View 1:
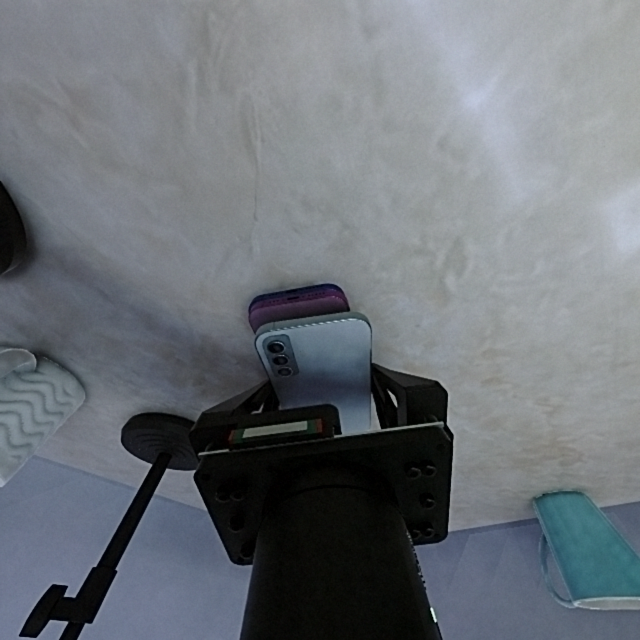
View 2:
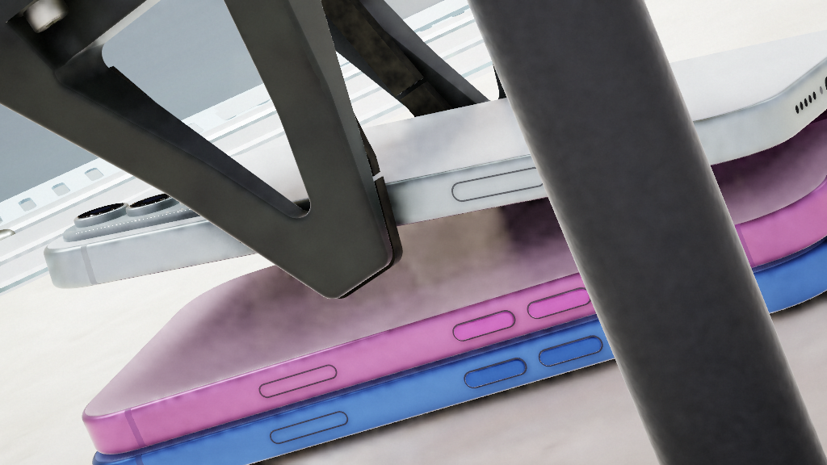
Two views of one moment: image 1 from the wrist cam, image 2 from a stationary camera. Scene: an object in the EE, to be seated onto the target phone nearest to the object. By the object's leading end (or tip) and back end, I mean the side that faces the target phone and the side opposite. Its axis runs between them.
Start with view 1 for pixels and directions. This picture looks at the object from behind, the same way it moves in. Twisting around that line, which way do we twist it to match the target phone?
Counterclockwise.
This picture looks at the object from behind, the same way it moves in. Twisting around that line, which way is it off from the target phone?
Clockwise.
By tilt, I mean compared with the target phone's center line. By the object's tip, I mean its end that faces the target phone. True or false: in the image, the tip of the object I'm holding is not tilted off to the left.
False
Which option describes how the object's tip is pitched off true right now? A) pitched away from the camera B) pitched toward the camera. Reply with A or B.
B
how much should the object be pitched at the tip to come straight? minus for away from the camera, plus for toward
-4°
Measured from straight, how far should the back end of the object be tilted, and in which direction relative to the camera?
4°, toward the camera
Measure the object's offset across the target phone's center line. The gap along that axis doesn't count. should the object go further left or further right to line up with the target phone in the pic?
further left
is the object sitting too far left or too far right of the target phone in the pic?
too far right
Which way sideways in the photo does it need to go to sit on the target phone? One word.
left
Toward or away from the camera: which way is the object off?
Toward the camera
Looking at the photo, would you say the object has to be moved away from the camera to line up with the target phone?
Yes
